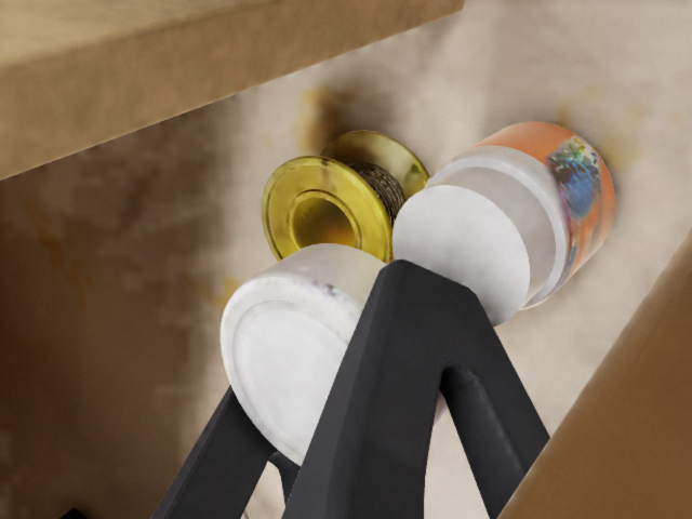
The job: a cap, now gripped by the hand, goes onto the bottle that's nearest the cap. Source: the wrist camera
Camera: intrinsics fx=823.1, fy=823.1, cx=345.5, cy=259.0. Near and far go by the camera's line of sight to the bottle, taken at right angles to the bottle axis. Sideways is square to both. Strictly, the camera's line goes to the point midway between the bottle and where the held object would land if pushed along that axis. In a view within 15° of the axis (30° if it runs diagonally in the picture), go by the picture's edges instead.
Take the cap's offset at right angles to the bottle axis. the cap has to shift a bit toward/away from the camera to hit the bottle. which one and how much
toward, 8.5 mm
